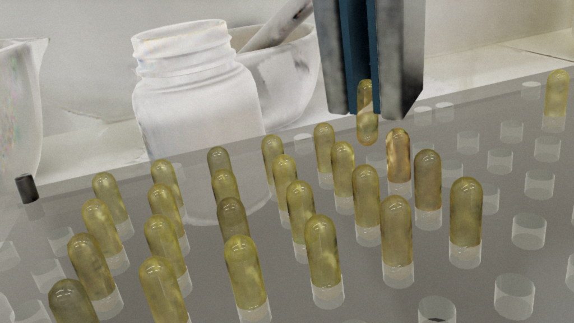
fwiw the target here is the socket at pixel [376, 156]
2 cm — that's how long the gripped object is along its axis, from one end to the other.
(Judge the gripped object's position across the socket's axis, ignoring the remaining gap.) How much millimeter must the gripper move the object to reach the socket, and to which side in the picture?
2.4 mm to the right
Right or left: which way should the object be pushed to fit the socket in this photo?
It should be pushed to the right.
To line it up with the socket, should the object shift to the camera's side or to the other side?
the other side
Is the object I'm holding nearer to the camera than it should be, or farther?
It's nearer than it should be.
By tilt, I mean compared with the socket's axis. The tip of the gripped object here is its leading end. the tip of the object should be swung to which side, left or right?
right
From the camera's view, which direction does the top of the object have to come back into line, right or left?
Left
